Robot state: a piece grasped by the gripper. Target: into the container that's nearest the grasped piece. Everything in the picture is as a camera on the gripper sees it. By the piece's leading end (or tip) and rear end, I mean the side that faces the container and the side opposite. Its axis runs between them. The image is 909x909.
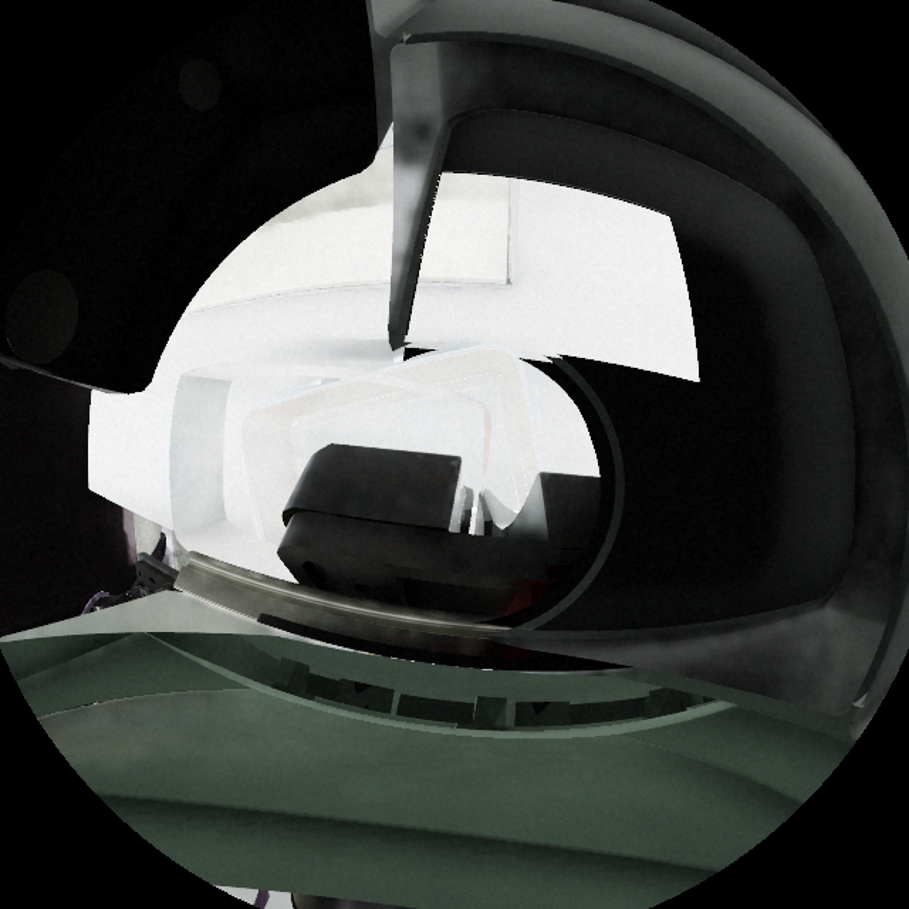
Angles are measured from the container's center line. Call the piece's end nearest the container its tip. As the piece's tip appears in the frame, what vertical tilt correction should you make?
Tip tilted down

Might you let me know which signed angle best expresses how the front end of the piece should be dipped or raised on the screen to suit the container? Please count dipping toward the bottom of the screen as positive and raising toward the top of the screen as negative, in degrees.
+2°

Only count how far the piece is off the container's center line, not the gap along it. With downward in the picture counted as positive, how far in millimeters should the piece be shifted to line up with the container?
+7.3 mm

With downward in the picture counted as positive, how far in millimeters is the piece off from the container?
-7.3 mm

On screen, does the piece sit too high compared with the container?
Yes

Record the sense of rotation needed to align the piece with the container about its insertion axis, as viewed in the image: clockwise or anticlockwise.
anticlockwise

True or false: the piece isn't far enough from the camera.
False
